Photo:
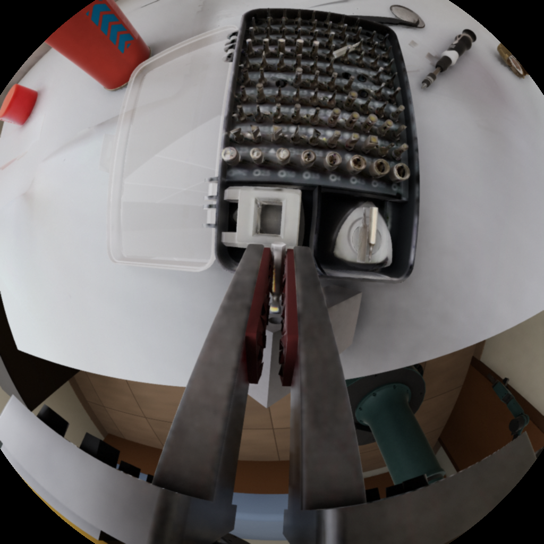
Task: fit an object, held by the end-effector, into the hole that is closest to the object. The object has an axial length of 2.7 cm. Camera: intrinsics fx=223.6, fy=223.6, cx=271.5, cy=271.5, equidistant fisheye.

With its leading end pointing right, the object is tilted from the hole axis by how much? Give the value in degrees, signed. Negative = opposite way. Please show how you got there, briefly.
Leading end at x=275, y=313
20 mm back along its center line: x=277, y=264
If it were straight, that would be at x=279, y=259
The difference has a component of 1.1 px left
At about 2.98 px/mm, that's 1.1 / 2.98 = 0.4 mm
Its tail end leans asin(0.4 / 20) = 1° that way, so its leading end points right
Answer: 1
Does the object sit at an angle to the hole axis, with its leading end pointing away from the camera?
Yes
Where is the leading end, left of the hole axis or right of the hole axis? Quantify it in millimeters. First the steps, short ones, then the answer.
Leading end at x=275, y=313, hole at x=276, y=320
Gap along the axis ≈ 3.1 mm
Pushed straight in, it lands at x=274, y=320
Its miss has a component of 1.5 px left
Scale that way ≈ 2.66 px/mm
Offset = 1.5 / 2.66 = 0.6 mm
Answer: Left, 0.6 mm
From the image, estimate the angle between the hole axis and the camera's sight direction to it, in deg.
66°
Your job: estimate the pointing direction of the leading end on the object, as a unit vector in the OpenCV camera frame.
[-0.03, 0.88, 0.48]
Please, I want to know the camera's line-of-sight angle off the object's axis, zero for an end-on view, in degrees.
51°
